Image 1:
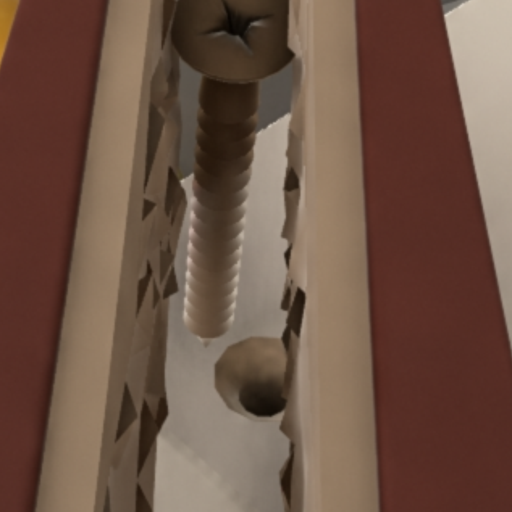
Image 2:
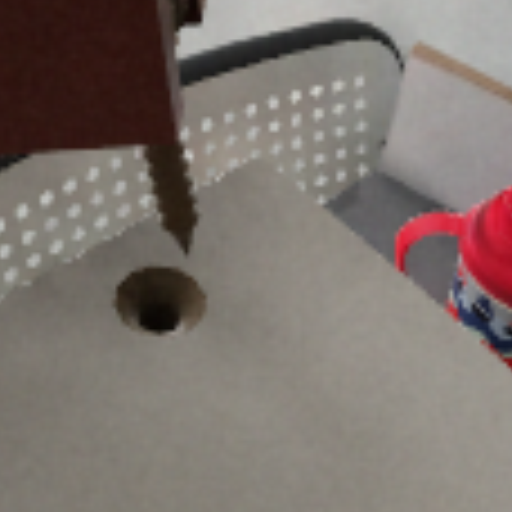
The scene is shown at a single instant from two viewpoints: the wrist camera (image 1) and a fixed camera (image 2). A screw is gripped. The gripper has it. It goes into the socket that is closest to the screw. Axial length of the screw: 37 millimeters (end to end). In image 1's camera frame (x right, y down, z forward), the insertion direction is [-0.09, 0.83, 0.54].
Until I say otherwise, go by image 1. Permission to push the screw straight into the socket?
No. Tilt the screw's rear end 13° to the far side, pivoting on its lower end. Move the screw 5 mm right and 1 mm to the near side. Then push it straight in.
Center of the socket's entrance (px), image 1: (266, 377)
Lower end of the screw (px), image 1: (205, 348)
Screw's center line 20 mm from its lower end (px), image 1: (220, 196)
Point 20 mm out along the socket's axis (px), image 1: (294, 174)
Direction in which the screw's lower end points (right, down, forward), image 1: [-0.08, 0.69, 0.72]
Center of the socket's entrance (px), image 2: (160, 301)
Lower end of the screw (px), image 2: (188, 257)
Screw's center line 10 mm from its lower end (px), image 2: (168, 168)
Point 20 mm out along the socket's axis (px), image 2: (172, 112)
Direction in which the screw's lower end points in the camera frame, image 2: [0.24, 0.62, 0.75]
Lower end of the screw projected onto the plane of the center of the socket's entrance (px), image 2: (187, 263)
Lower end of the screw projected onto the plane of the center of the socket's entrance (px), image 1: (204, 354)
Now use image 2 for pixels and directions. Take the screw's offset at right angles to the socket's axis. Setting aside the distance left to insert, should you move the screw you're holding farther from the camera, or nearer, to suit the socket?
Nearer
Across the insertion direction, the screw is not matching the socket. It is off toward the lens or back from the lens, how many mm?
Back from the lens, 4 mm.
